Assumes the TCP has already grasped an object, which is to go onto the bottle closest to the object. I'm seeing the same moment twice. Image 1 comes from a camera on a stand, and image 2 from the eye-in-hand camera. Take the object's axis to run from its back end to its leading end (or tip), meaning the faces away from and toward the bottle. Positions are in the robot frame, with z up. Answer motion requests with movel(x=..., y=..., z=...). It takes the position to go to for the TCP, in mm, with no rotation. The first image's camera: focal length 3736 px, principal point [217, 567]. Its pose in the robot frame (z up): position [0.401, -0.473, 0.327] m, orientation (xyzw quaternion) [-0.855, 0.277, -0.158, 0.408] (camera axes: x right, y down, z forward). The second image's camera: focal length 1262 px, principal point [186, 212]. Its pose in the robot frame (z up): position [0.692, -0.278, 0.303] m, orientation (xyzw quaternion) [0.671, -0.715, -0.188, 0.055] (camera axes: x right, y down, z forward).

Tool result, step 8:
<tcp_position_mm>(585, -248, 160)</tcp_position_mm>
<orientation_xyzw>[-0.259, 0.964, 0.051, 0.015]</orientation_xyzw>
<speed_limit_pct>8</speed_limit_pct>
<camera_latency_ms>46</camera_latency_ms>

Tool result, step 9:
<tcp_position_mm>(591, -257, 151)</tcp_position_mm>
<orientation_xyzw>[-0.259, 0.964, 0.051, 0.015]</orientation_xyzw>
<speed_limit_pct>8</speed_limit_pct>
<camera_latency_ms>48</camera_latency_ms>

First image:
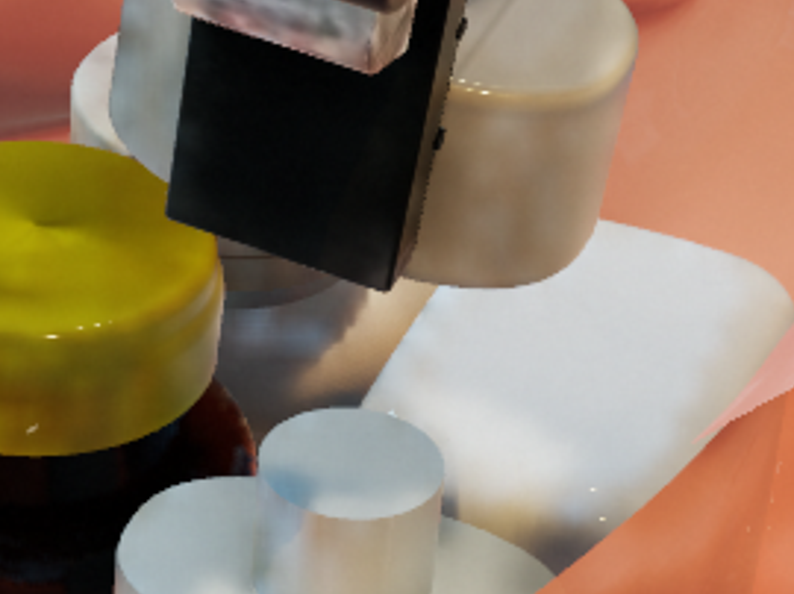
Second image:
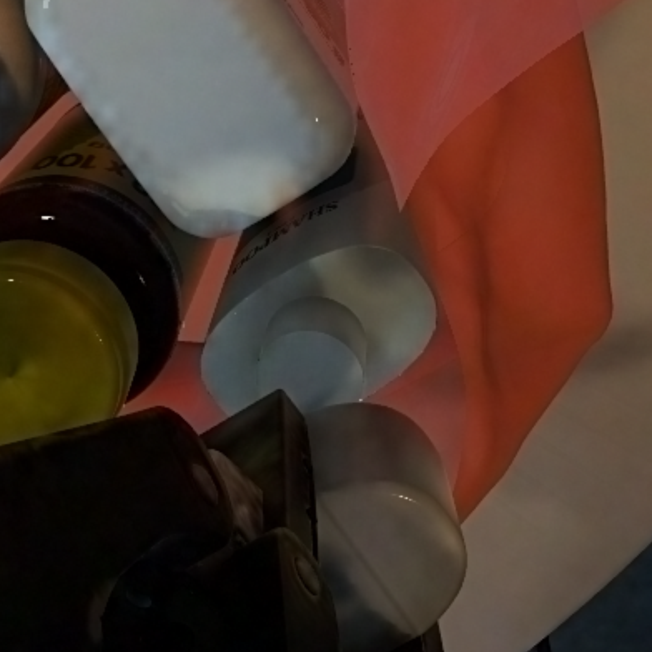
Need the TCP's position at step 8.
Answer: (585, -248, 160)
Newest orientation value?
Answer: [-0.259, 0.964, 0.051, 0.015]
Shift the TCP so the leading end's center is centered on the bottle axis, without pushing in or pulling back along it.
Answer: movel(x=594, y=-257, z=151)
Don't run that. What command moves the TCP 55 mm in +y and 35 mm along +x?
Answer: movel(x=626, y=-202, z=151)
